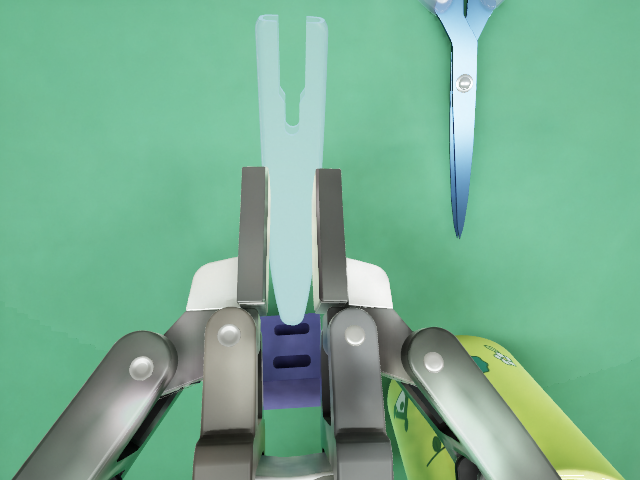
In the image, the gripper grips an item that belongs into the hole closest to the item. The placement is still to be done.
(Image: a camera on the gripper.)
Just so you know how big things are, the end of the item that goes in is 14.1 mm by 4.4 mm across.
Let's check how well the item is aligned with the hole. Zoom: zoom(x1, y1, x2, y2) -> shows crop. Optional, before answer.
zoom(230, 230, 350, 350)
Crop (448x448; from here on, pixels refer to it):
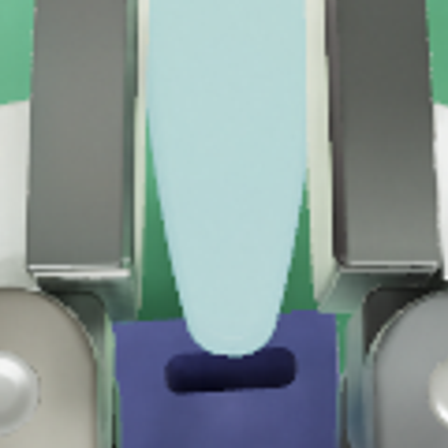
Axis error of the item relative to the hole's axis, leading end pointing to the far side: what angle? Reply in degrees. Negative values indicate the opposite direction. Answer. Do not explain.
-4
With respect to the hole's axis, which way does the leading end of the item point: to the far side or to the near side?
Near side
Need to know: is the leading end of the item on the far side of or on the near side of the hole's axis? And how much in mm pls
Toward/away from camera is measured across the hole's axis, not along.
Far side, 2.3 mm
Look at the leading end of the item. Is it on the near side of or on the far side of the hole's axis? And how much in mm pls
Far side, 2.3 mm
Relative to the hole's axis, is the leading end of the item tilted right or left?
Left
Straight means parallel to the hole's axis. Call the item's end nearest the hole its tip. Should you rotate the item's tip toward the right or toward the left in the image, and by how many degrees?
Toward the right, 6°
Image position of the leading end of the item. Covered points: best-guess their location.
[231, 348]
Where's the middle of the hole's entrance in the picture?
[231, 370]
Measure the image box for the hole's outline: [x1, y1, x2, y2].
[165, 347, 297, 393]
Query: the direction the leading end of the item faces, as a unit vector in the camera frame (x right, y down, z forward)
[-0.05, 0.74, 0.67]
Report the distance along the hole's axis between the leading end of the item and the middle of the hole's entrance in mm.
0.6 mm
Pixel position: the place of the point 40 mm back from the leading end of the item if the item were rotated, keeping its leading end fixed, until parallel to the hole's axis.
[191, 123]
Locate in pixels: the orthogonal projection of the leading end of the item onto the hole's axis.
[230, 367]
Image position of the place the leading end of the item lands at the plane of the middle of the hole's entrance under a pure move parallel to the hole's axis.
[232, 351]
